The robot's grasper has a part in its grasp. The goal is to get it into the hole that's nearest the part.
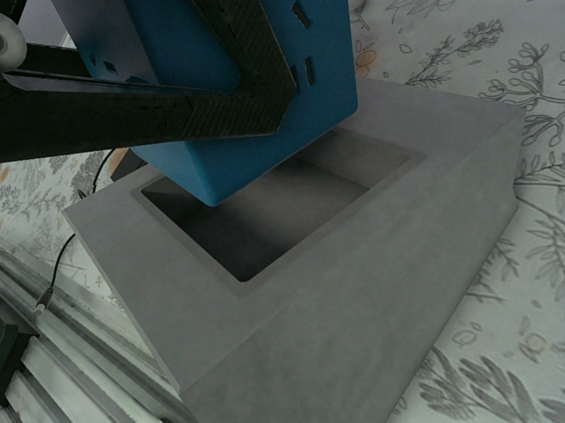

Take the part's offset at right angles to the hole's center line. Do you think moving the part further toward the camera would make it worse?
No
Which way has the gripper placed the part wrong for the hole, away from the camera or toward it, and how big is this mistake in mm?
Away from the camera, 19.6 mm.
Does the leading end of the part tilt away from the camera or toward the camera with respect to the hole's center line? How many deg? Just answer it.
away, 1.4 degrees
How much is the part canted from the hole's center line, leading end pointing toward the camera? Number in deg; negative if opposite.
-1.4
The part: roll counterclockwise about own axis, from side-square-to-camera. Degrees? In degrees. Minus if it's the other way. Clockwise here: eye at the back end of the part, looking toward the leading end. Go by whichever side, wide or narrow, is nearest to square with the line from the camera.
+27.8
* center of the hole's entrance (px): [265, 175]
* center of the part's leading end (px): [239, 136]
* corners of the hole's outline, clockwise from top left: [138, 190], [278, 112], [412, 156], [243, 285]
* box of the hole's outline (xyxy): [138, 112, 412, 285]
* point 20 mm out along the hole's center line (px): [249, 118]
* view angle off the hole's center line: 58.2 degrees
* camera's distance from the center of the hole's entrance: 12.6 cm
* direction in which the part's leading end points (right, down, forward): [0.21, 0.75, 0.63]
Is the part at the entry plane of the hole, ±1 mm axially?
no
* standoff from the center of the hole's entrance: 6.1 mm
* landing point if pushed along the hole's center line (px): [244, 151]
